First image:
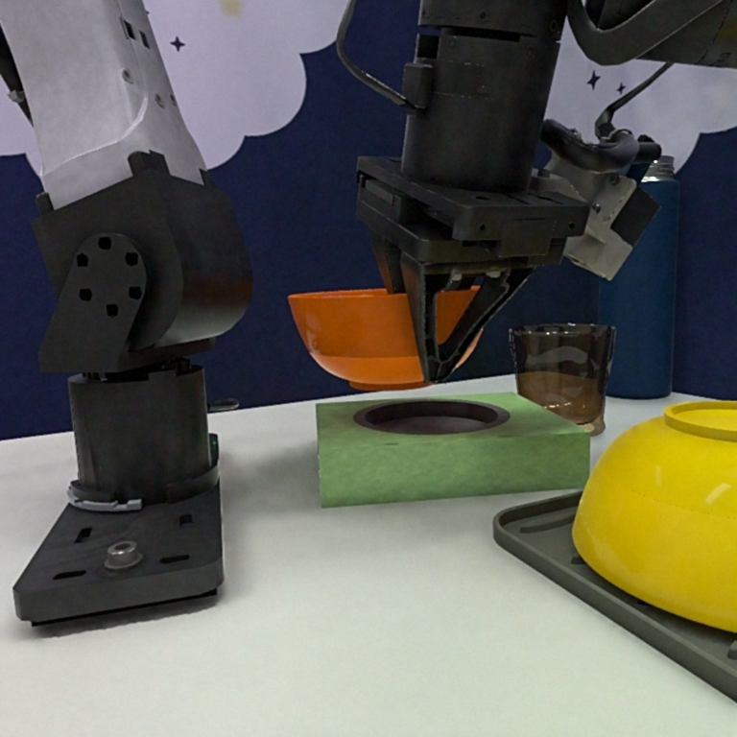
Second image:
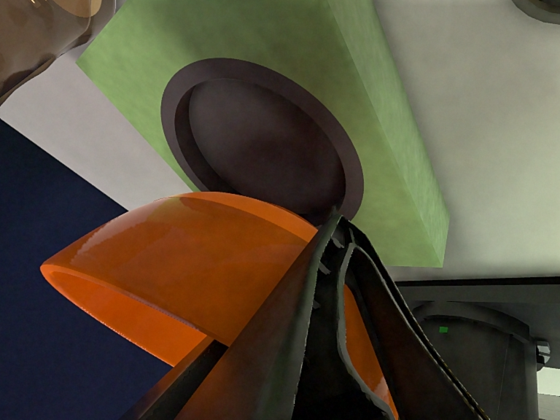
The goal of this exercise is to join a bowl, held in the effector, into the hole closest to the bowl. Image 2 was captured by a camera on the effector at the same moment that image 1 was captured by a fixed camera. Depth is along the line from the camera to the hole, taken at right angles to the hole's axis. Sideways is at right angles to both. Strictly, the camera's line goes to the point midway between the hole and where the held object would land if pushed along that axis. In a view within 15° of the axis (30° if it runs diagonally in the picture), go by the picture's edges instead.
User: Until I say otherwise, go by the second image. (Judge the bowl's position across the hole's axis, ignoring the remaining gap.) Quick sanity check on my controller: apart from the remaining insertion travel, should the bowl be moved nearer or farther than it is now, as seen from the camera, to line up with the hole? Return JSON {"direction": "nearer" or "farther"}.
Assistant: {"direction": "nearer"}

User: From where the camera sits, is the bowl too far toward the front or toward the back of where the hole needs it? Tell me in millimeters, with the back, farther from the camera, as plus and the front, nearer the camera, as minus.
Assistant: +6.5 mm

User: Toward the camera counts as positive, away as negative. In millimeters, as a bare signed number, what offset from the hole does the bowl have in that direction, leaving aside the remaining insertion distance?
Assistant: -6.5

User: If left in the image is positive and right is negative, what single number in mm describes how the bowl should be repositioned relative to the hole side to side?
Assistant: +24.9 mm

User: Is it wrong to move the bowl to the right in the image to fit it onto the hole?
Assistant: Yes
